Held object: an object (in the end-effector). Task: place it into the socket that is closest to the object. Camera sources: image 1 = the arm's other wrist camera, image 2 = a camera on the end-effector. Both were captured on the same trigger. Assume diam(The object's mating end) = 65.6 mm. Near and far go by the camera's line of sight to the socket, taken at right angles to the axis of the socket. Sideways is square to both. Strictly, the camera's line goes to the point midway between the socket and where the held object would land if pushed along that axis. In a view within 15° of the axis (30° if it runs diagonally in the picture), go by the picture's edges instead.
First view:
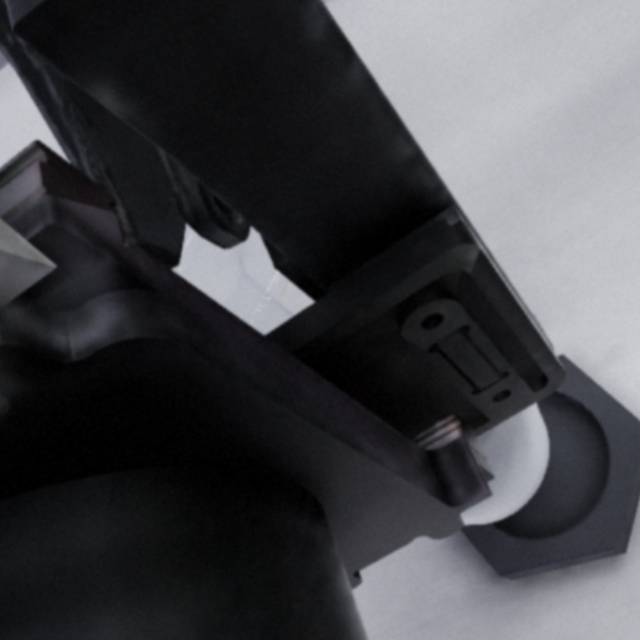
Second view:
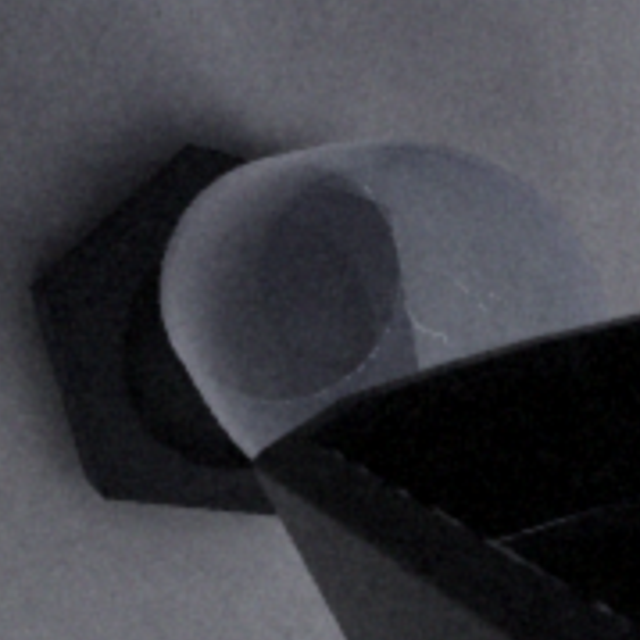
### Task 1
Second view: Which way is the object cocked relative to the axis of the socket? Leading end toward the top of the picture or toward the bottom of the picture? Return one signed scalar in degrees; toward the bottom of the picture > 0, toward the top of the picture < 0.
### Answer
0
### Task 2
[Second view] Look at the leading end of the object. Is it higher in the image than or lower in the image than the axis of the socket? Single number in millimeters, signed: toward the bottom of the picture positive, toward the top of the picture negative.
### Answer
-17.3
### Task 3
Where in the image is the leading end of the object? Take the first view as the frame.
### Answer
(479,451)
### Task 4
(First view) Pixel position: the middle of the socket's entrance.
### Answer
(532,461)
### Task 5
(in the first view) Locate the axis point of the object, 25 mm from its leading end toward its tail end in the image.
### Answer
(457,437)
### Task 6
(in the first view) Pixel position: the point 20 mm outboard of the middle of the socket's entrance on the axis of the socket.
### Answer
(517,451)
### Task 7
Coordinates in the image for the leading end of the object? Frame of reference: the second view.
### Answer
(290,283)
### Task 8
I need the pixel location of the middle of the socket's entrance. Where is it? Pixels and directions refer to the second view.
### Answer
(256,344)
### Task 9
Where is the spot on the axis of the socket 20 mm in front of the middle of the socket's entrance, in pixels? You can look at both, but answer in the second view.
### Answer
(289,361)
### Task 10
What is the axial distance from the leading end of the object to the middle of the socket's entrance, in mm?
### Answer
16.4
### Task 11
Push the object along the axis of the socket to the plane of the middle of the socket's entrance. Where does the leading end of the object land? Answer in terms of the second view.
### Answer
(263,272)
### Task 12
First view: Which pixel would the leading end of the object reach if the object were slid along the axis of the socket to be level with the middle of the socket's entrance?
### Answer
(492,460)
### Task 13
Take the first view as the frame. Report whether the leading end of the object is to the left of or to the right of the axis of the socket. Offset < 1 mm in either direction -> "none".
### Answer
left
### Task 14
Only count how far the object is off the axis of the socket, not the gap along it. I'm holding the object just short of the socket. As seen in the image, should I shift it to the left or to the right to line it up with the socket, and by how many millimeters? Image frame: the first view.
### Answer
To the right, 18.5 mm
